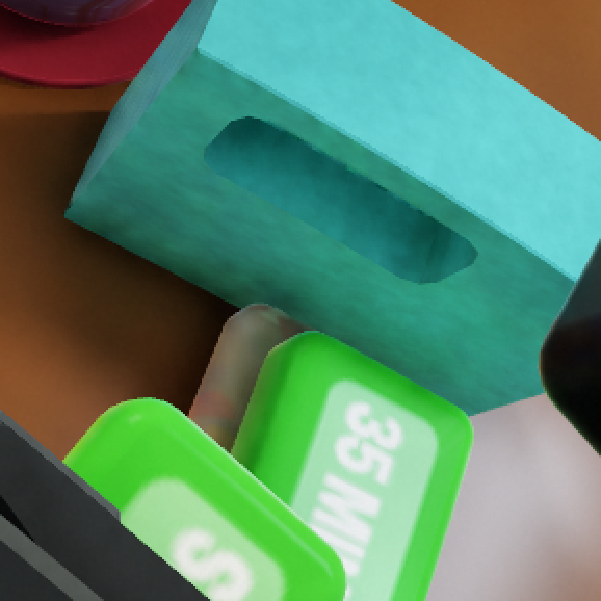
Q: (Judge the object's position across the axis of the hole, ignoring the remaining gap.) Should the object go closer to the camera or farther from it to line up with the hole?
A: Farther

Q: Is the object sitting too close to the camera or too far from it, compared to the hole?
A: Too close

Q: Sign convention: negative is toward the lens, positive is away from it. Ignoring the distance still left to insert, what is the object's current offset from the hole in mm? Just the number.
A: -11

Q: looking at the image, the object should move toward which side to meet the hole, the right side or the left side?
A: the left side

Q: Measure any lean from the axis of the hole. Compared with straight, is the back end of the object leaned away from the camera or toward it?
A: Away from the camera

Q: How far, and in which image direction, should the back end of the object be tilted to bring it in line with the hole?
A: 18° to the right

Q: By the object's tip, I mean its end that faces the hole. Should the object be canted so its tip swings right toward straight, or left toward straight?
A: Left

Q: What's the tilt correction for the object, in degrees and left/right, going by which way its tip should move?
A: 18° left
